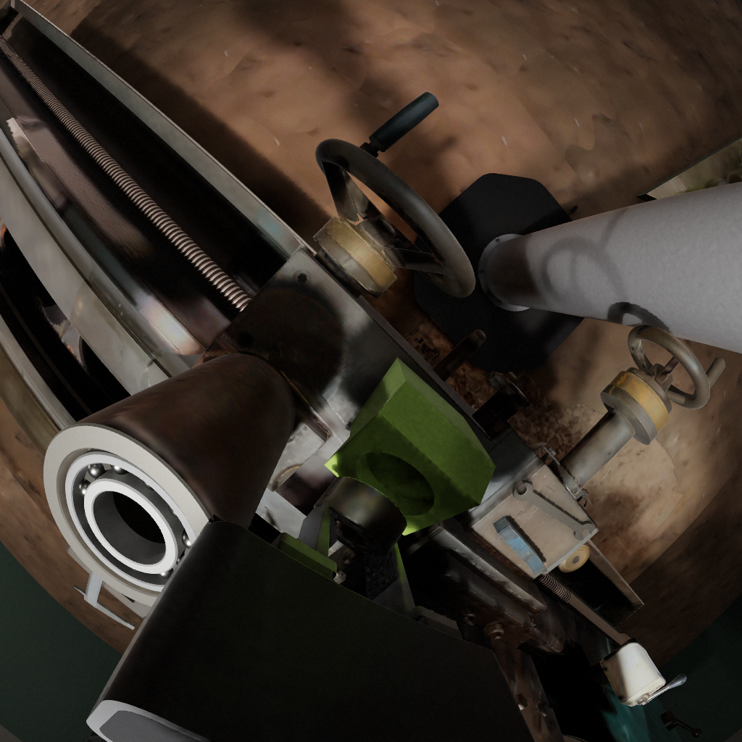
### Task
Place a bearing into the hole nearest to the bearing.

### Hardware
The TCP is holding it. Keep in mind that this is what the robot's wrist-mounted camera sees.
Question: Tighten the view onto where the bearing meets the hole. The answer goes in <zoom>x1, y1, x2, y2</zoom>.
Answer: <zoom>290, 390, 470, 570</zoom>
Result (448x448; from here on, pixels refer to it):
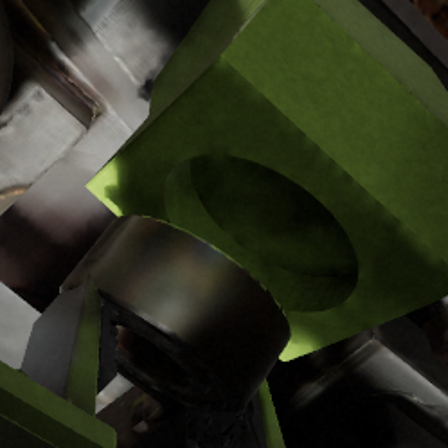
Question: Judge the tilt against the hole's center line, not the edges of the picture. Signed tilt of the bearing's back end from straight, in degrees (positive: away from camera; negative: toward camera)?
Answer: +10°
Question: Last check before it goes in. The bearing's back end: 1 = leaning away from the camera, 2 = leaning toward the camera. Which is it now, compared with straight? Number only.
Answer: 1
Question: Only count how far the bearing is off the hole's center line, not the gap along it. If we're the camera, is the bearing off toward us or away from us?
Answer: toward us
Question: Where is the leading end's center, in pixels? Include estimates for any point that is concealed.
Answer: (199, 283)
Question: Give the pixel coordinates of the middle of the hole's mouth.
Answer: (257, 238)
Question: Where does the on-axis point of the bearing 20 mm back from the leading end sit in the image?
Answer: (151, 349)
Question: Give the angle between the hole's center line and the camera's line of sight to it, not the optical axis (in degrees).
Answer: 56°
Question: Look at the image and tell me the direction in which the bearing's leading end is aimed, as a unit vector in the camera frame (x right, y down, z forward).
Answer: [0.54, -0.60, 0.59]
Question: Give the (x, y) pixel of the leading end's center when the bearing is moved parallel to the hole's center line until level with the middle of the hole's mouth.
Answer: (245, 220)
